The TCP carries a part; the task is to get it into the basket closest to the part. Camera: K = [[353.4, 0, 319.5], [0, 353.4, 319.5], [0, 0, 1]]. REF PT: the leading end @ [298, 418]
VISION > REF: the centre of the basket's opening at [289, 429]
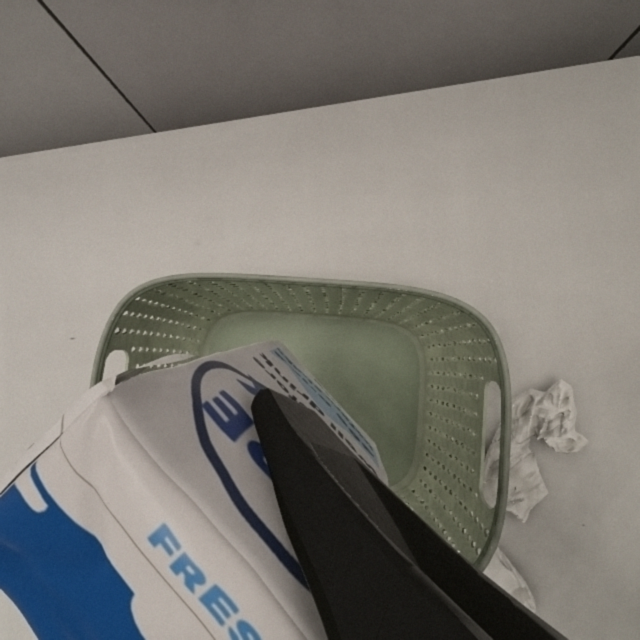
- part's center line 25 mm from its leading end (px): [287, 437]
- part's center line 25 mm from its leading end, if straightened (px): [288, 433]
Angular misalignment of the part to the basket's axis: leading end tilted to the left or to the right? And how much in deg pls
1° right
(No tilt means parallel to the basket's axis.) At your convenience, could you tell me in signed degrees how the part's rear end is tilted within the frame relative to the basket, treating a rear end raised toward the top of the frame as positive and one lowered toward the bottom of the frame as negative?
-4°
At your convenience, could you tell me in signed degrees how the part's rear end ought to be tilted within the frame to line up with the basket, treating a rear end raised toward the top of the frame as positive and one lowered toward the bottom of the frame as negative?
+4°
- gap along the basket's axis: 23.2 mm
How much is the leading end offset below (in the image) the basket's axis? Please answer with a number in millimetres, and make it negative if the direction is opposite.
-10.6
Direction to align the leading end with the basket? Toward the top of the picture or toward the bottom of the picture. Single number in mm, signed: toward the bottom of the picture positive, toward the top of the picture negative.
10.6
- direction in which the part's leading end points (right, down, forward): [0.10, -0.01, 0.99]
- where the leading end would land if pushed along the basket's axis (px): [304, 408]
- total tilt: 4°
